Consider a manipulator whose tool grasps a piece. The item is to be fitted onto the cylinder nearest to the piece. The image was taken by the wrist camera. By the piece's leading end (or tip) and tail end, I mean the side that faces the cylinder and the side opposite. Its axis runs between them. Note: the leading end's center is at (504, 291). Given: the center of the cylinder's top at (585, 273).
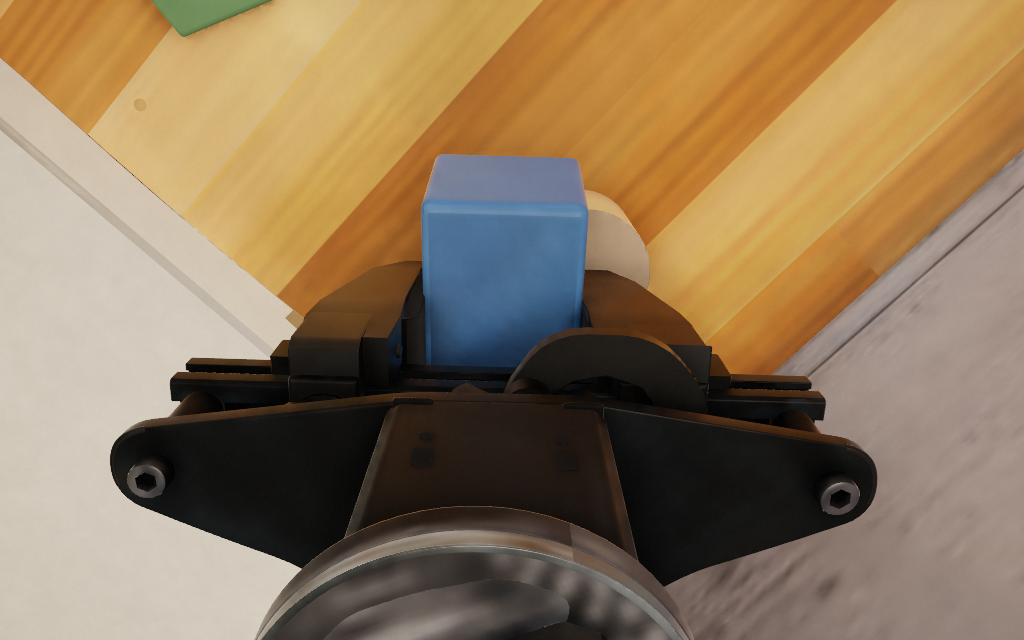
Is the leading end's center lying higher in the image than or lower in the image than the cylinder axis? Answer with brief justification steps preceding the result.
Leading end at (504, 291), cylinder at (585, 273)
Gap along the axis ≈ 5.8 mm
Pushed straight on, it lands at (504, 284)
Its miss has a component of 11.3 px down in the image
Scale that way ≈ 4.42 px/mm
Offset = 11.3 / 4.42 = 2.6 mm
=> lower
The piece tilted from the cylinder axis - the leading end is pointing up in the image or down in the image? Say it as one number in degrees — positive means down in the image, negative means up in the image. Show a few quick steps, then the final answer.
Leading end at (504, 291)
20 mm back along its center line: (502, 335)
If it were straight, that would be at (501, 319)
The difference has a component of 16.6 px down in the image
At about 4.98 px/mm, that's 16.6 / 4.98 = 3.3 mm
Its tail end leans asin(3.3 / 20) = 9° that way, so its leading end points up in the image
=> -9
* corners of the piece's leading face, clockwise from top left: (435, 151), (579, 156), (563, 412), (439, 408)
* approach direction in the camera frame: [0.01, -0.29, 0.96]
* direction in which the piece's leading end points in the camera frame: [0.01, -0.45, 0.89]
